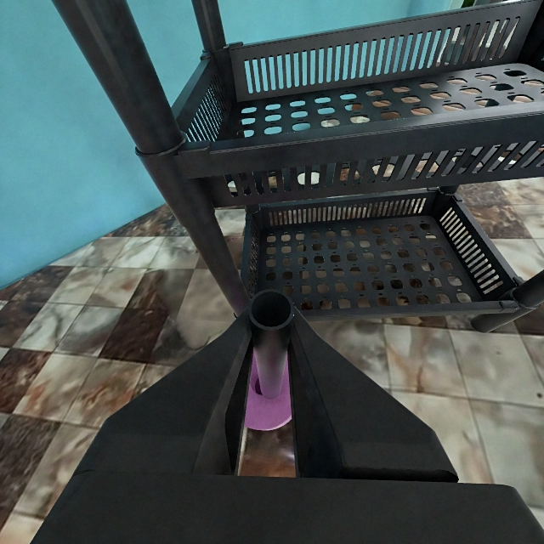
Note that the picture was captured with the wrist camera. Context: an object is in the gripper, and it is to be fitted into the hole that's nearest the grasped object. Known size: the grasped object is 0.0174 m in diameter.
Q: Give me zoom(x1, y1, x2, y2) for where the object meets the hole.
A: zoom(220, 340, 320, 440)
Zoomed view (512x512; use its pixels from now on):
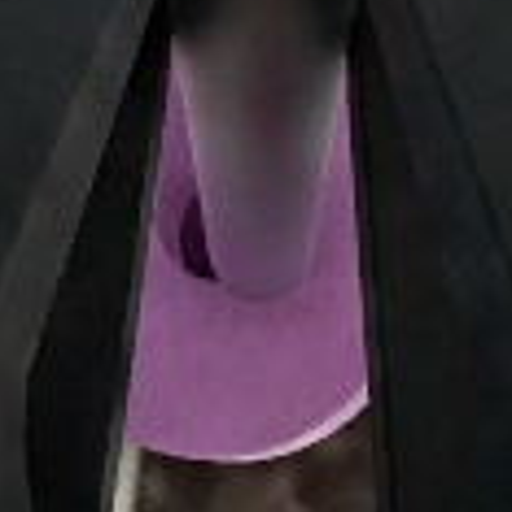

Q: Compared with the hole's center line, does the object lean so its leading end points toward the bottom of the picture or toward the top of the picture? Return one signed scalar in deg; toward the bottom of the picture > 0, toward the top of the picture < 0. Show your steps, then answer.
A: Leading end at (261, 245)
50 mm back along its center line: (261, 168)
If it were straight, that would be at (216, 187)
The difference has a component of 18.8 px toward the top of the picture
At about 7.93 px/mm, that's 18.8 / 7.93 = 2.4 mm
Its rear end leans asin(2.4 / 50) = 3° that way, so its leading end points toward the bottom of the picture
Answer: 3

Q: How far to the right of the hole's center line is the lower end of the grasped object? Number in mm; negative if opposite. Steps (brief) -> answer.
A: Leading end at (261, 245), hole at (216, 210)
Gap along the axis ≈ 4.0 mm
Pushed straight in, it lands at (264, 249)
Its miss has a component of 48.0 px right
Scale that way ≈ 5.71 px/mm
Offset = 48.0 / 5.71 = 8.4 mm
Answer: 8.4

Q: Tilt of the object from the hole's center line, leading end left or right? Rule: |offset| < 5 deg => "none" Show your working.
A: Leading end at (261, 245)
50 mm back along its center line: (261, 168)
If it were straight, that would be at (216, 187)
The difference has a component of 44.5 px right
At about 7.36 px/mm, that's 44.5 / 7.36 = 6.0 mm
Its rear end leans asin(6.0 / 50) = 7° that way, so its leading end points left
Answer: Left

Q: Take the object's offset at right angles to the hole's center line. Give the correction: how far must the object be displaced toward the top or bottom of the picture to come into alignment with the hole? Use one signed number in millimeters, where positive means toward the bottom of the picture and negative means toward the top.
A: -6.4 mm

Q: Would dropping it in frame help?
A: No
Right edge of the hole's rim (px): (279, 208)
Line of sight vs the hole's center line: 13 deg
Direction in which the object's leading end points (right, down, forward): [0.00, 0.61, 0.79]
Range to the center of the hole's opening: 22.8 cm
